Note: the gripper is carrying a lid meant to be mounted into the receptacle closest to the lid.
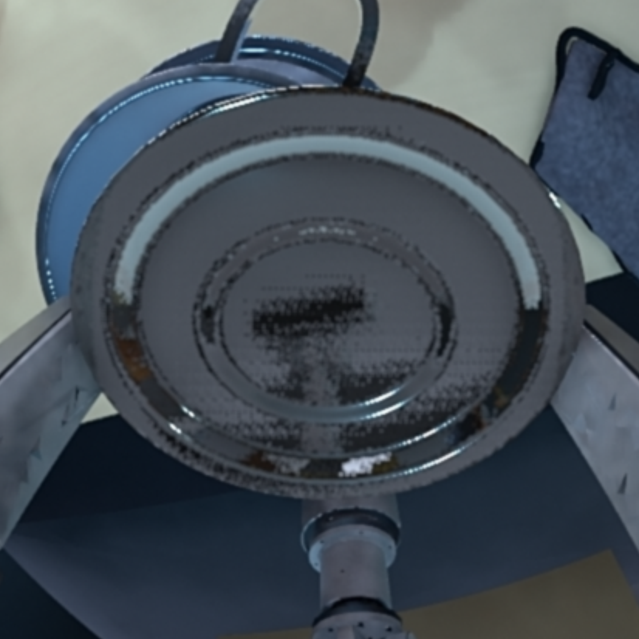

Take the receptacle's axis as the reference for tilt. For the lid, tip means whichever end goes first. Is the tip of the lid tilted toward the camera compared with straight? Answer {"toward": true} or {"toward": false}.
{"toward": true}

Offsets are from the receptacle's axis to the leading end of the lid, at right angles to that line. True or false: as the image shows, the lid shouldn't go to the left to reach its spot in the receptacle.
False
